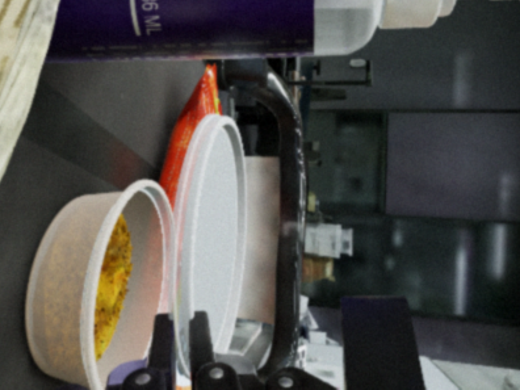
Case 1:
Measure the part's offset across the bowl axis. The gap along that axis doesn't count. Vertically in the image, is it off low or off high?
High
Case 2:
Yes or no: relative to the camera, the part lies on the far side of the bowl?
No
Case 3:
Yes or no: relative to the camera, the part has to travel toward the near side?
No
